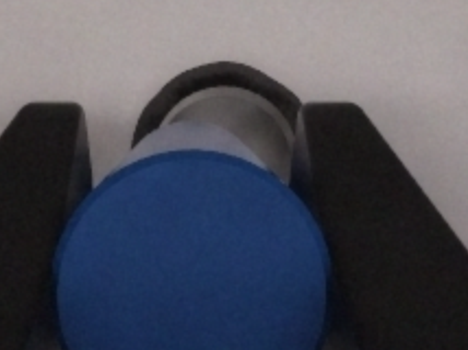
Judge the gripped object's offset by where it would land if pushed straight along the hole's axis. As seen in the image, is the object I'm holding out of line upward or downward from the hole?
downward
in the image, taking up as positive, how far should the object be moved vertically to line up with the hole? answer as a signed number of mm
+4.2 mm
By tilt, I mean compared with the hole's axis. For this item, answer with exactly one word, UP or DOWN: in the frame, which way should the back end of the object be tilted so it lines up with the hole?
UP
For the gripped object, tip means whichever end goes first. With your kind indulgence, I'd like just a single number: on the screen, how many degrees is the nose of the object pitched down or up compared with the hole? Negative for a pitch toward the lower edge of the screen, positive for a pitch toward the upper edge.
+9°
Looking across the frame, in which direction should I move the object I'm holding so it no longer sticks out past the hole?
To the right.
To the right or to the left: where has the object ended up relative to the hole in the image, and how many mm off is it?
To the left, 4.0 mm
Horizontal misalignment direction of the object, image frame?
left
